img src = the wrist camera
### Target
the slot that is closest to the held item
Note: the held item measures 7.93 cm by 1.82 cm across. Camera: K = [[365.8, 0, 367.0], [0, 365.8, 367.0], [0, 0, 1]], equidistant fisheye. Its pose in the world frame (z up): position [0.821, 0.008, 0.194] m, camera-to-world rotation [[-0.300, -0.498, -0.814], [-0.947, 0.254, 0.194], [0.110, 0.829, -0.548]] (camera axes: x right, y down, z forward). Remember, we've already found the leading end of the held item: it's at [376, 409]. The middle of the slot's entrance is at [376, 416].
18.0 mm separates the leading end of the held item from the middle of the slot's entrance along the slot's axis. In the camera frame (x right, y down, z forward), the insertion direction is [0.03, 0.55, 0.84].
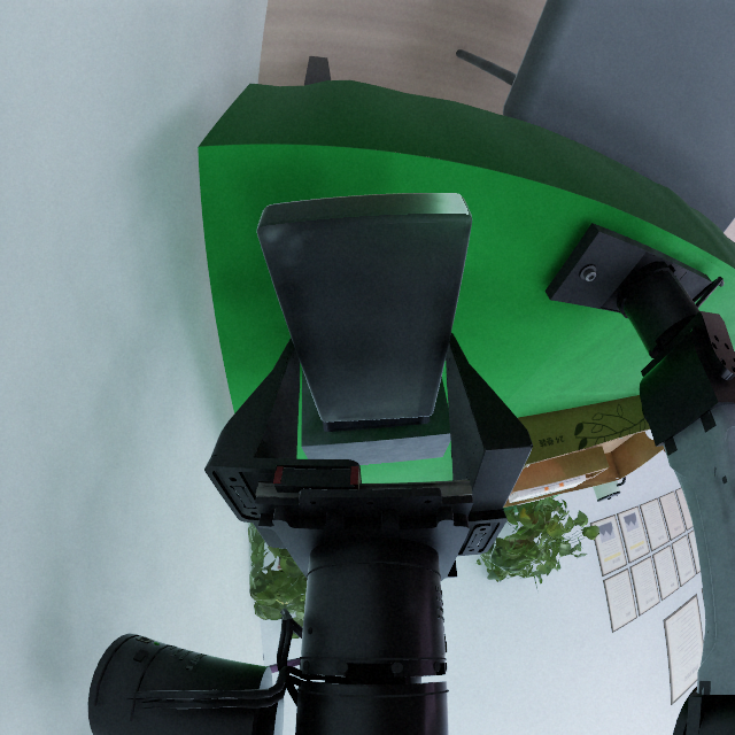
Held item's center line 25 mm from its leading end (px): [375, 392]
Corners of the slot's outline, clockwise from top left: [322, 408], [426, 400], [430, 423], [323, 432]
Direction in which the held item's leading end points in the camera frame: [0.05, 0.55, 0.84]
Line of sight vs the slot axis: 25.7 deg
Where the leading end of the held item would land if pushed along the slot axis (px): [376, 420]
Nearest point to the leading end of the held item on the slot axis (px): [375, 405]

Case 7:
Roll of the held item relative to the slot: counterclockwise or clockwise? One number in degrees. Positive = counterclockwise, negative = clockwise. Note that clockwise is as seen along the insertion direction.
-2.4

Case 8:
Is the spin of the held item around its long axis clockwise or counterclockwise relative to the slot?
Clockwise

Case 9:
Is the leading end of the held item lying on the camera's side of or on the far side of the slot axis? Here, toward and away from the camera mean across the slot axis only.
Camera's side

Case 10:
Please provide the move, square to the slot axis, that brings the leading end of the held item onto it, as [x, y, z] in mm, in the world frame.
[0.0, 0.1, -3.3]

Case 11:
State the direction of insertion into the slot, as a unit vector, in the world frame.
[-0.96, 0.28, 0.00]

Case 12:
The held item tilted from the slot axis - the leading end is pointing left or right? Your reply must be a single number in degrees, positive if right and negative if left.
1.3

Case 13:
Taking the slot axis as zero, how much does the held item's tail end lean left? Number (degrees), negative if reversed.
1.3

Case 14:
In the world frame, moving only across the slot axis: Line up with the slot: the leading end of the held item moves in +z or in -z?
-z
